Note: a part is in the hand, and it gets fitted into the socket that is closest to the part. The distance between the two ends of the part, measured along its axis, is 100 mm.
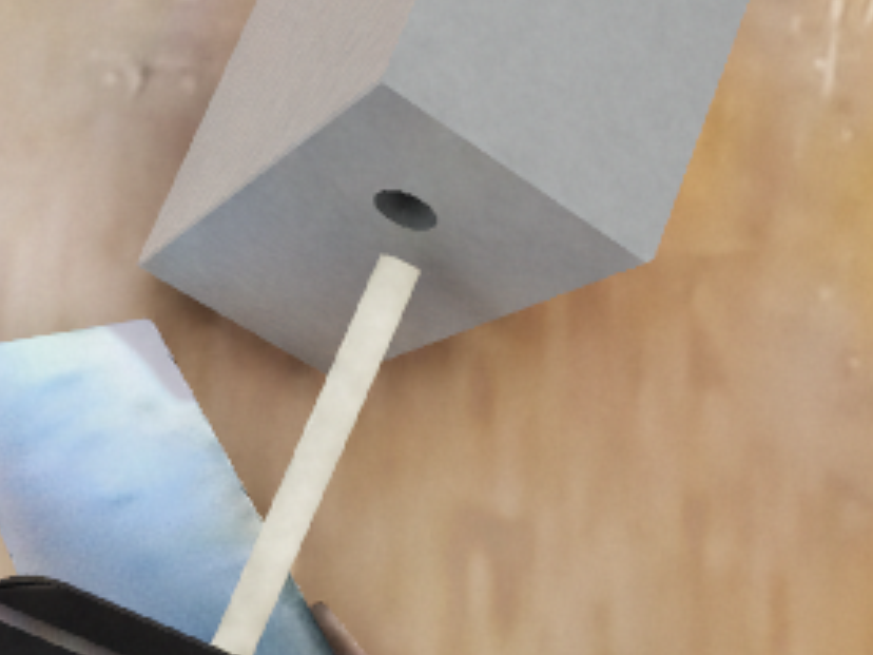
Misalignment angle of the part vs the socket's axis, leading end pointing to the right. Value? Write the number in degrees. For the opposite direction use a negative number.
+1

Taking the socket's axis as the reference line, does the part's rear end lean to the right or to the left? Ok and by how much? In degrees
1 degree left

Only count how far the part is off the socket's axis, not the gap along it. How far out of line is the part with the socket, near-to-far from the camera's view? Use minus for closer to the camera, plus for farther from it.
+7.1 mm

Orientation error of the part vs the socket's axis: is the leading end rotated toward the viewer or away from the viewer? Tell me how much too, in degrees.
17 degrees toward

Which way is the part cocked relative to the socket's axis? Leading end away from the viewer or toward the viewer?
Toward
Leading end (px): [400, 263]
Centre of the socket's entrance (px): [405, 210]
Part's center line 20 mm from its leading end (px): [328, 430]
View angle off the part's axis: 82 degrees
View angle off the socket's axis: 63 degrees
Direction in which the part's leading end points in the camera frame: [0.40, -0.91, -0.09]
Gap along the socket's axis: 2.5 mm
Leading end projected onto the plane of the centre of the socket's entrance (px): [408, 244]
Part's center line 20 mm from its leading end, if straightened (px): [334, 423]
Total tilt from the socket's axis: 17 degrees
